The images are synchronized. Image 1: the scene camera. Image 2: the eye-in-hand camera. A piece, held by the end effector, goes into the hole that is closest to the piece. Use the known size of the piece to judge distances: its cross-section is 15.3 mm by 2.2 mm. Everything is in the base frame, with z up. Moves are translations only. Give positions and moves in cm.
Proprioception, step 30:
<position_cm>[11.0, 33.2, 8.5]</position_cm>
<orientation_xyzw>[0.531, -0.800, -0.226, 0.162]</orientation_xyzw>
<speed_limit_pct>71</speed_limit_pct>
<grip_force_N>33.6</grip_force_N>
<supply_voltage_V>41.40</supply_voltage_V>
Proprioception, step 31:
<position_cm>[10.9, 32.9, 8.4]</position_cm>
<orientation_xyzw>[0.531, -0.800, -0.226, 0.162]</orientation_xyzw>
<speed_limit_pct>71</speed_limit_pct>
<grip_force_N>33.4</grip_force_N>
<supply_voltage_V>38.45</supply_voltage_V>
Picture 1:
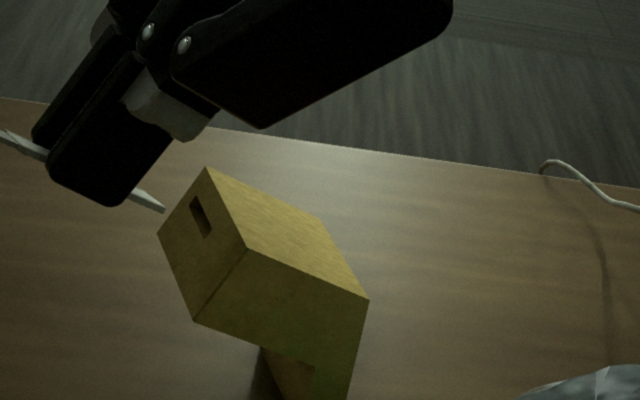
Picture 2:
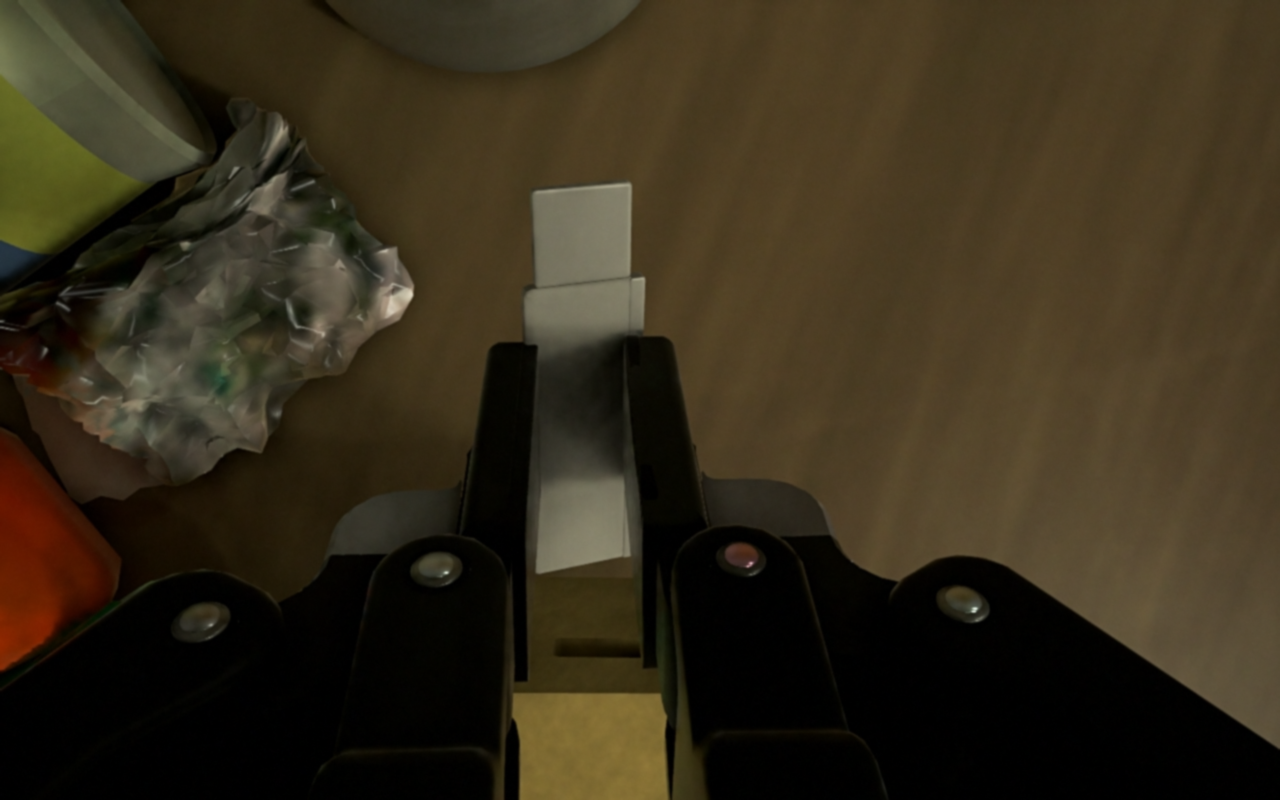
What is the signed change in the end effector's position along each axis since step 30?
[-0.1, -0.3, -0.1]
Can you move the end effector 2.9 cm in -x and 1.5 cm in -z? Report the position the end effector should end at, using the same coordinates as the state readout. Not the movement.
[8.0, 32.9, 6.9]
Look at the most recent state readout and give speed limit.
71%
